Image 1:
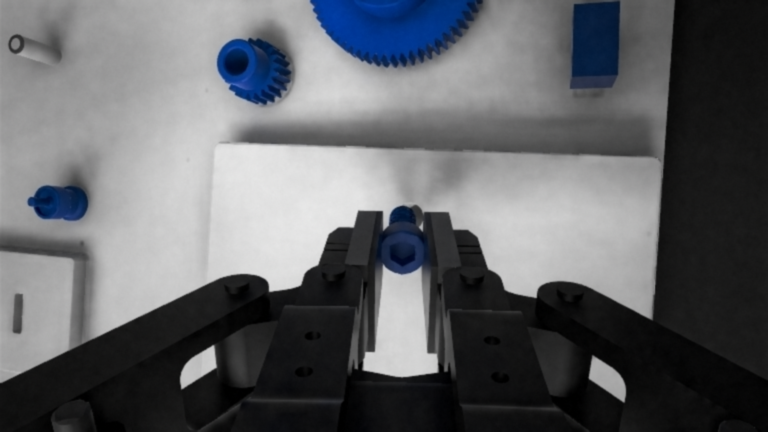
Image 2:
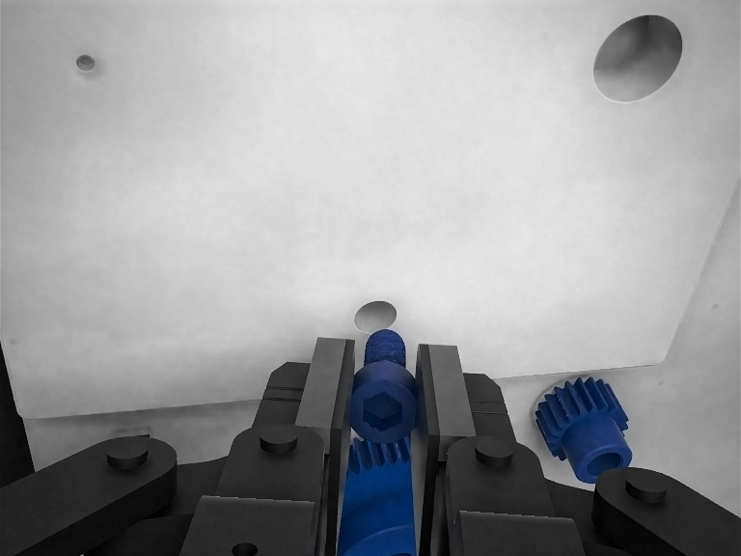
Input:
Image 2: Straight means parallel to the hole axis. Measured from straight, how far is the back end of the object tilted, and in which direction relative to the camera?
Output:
23°, toward the camera

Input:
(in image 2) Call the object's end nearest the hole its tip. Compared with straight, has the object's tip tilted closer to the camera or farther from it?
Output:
Farther from the camera.

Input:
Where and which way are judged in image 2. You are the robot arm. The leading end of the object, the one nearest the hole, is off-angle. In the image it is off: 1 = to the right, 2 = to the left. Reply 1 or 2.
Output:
1

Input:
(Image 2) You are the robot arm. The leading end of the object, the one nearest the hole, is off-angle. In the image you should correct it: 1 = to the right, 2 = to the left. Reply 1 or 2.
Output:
2
